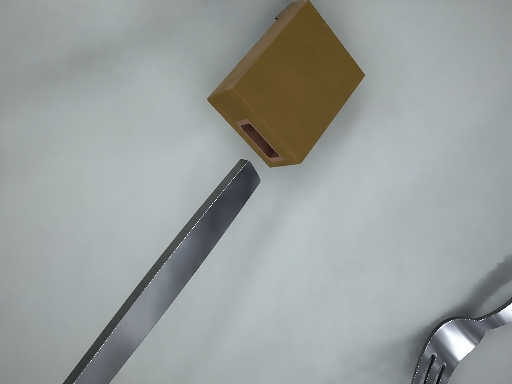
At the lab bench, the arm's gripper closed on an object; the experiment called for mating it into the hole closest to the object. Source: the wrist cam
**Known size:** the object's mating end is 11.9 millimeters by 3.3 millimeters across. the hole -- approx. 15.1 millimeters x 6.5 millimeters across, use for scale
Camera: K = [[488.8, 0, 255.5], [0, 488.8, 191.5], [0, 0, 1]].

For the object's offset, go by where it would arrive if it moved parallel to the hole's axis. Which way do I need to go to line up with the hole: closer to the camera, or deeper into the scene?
Deeper into the scene.
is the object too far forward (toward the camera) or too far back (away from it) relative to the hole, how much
too far forward, 6.0 mm
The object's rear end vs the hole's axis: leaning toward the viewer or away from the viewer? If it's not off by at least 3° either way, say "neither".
neither
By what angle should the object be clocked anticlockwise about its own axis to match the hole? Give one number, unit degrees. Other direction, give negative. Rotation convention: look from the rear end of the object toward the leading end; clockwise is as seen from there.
24
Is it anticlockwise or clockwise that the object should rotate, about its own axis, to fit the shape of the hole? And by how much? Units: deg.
anticlockwise, 24°
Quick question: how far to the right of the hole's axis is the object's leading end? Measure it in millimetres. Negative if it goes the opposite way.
3.4
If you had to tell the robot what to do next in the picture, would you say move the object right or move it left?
I'd say move it left.
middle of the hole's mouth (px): (259, 141)
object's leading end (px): (251, 169)
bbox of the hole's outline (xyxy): [239, 123, 280, 158]
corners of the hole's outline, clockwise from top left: (239, 126), (249, 123), (280, 156), (269, 158)
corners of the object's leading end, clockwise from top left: (241, 157), (249, 159), (261, 181), (254, 178)
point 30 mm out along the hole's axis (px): (204, 211)
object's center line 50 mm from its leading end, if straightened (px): (146, 305)
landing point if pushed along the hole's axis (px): (273, 141)
